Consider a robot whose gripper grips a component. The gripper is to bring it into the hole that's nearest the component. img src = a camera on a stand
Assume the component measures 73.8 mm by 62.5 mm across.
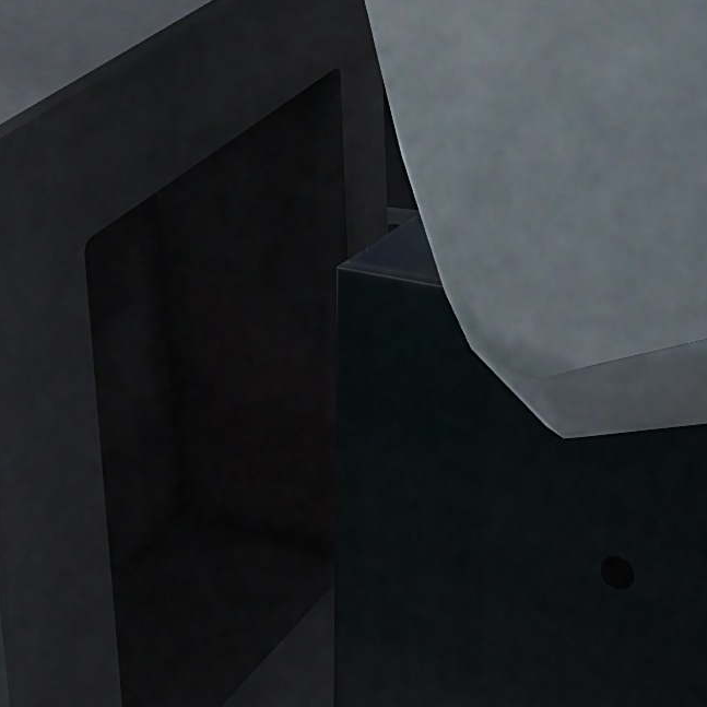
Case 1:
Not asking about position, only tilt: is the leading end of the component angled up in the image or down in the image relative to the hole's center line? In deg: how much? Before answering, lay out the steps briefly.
Leading end at (441, 461)
30 mm back along its center line: (665, 511)
If it were straight, that would be at (666, 509)
The difference has a component of 2.6 px down in the image
At about 8.21 px/mm, that's 2.6 / 8.21 = 0.3 mm
Its tail end leans asin(0.3 / 30) = 1° that way, so its leading end points up in the image
=> Up, 1°
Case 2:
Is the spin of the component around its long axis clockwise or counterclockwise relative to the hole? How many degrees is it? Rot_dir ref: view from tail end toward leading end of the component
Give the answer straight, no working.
Clockwise, 5°
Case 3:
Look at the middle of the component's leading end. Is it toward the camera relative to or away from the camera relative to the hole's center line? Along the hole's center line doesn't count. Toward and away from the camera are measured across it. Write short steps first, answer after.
Leading end at (441, 461), hole at (239, 419)
Gap along the axis ≈ 26.4 mm
Pushed straight in, it lands at (260, 423)
Its miss has a component of 21.1 px away from the camera
Scale that way ≈ 3.33 px/mm
Offset = 21.1 / 3.33 = 6.3 mm
=> Away
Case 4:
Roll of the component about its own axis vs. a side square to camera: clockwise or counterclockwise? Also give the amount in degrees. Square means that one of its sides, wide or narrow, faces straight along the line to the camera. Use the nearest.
Counterclockwise, 26°
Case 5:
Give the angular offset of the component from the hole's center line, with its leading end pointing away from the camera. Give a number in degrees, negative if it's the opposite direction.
0
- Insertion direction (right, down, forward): [-0.86, -0.13, 0.50]
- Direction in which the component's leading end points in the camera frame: [-0.86, -0.14, 0.50]
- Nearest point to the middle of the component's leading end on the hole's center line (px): (422, 458)
